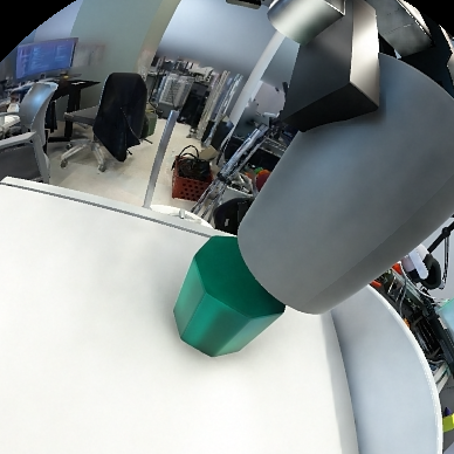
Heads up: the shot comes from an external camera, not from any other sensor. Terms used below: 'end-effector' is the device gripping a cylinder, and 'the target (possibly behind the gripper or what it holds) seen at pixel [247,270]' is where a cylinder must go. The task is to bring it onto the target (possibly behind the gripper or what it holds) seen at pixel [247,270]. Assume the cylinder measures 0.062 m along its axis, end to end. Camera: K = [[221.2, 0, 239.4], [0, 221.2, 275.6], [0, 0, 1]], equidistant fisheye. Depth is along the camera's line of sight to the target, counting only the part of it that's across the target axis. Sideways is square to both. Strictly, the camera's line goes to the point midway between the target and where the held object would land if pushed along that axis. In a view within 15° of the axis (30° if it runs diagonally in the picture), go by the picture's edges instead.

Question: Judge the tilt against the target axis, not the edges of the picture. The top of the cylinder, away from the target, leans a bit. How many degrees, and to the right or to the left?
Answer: 3° to the right
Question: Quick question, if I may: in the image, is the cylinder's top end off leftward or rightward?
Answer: It is off 3° rightward.
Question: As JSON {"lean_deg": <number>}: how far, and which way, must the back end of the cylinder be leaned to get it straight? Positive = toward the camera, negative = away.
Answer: {"lean_deg": -3}
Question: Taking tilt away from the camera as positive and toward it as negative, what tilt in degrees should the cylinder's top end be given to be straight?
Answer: +3°
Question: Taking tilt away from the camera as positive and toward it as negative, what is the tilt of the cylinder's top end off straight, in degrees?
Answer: -3°
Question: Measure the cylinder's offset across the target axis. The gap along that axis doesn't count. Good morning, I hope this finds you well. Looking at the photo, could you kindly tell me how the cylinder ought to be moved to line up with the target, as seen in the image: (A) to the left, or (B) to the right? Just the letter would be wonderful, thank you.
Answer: A
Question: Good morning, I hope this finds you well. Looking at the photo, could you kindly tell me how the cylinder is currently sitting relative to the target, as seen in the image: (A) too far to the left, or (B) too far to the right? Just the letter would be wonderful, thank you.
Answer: B
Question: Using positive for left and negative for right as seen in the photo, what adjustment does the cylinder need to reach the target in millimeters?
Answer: +10.4 mm
